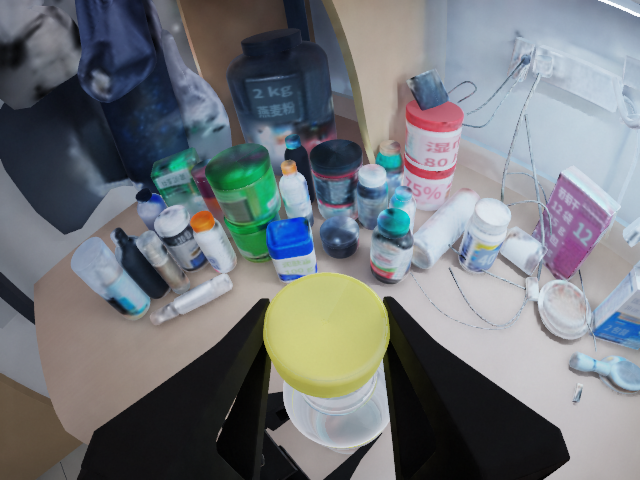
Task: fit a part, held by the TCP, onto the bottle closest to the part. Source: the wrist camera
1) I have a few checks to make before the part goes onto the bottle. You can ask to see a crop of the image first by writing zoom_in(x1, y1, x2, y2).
zoom_in(220, 260, 440, 480)
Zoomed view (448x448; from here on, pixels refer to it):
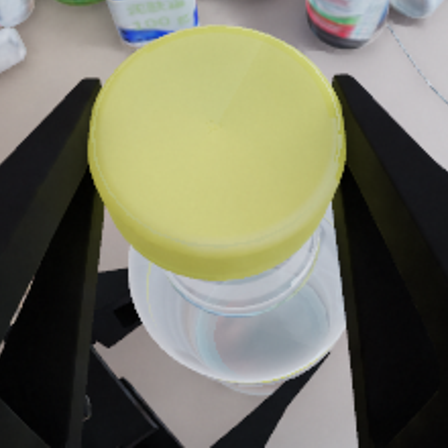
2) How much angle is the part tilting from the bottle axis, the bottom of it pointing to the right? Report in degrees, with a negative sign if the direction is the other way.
-6
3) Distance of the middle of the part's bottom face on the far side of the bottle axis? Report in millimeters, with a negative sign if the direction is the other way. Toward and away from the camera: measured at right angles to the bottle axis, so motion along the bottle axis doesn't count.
-3
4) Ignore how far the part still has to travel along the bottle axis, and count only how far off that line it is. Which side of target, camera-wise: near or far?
Near.
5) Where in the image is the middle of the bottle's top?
(229, 205)
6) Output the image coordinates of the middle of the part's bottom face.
(217, 170)
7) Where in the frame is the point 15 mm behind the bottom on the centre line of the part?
(216, 135)
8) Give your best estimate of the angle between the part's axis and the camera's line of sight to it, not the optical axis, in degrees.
22°
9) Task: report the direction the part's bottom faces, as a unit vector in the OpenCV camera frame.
[0.03, 0.66, 0.75]
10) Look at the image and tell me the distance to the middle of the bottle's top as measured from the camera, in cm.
14.2 cm
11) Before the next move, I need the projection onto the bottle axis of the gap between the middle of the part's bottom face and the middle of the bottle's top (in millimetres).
28 mm
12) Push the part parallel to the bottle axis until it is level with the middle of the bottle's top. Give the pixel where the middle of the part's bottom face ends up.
(231, 216)
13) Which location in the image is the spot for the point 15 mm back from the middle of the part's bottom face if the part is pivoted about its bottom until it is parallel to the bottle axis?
(207, 135)
